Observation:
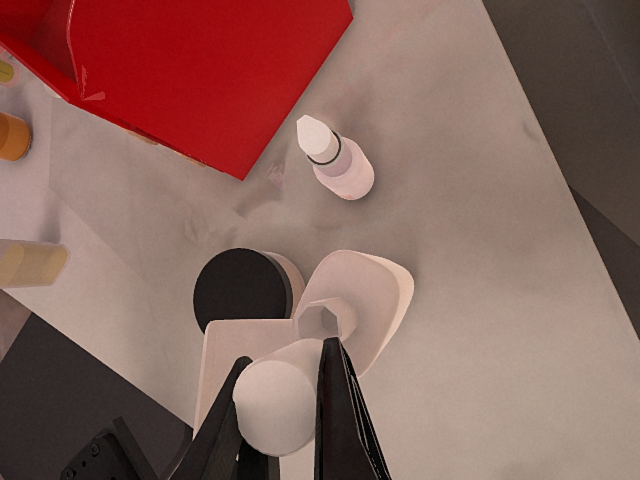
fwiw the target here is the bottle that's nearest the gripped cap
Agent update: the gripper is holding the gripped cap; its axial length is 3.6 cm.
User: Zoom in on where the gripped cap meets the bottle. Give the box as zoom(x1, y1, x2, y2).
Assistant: zoom(210, 270, 420, 480)
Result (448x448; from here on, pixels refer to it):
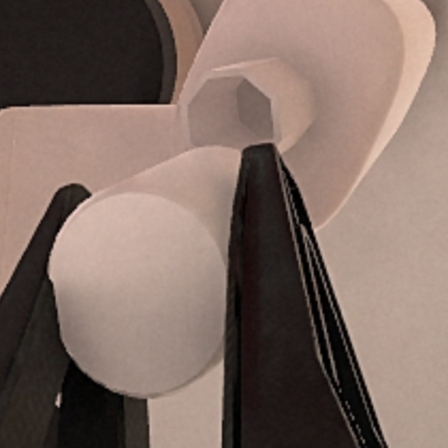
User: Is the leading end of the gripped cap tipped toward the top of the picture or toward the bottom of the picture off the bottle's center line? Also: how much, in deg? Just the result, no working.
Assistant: down, 3 degrees
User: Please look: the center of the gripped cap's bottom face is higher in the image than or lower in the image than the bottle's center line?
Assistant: lower
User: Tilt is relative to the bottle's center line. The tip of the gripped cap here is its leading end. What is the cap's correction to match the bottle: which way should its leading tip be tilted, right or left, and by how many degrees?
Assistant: Right, 3 degrees
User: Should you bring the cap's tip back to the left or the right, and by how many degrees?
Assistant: The right, 3°
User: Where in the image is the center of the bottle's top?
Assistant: (229,121)
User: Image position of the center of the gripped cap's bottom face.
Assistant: (216,228)
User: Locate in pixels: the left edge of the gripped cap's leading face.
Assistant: (140,222)
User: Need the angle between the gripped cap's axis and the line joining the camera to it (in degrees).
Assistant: 19 degrees
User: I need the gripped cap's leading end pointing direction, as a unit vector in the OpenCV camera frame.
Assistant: [0.24, 0.13, 0.96]
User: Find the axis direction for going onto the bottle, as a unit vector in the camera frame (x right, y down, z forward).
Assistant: [0.29, 0.08, 0.95]
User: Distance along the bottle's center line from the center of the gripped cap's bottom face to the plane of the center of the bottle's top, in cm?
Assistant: 2.0 cm
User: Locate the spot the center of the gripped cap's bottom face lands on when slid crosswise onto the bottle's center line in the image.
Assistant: (192,138)
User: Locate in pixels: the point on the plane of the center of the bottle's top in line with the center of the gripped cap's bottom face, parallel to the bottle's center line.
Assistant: (250,199)
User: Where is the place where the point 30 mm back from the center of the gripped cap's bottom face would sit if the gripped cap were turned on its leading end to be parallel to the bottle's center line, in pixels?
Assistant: (142,289)
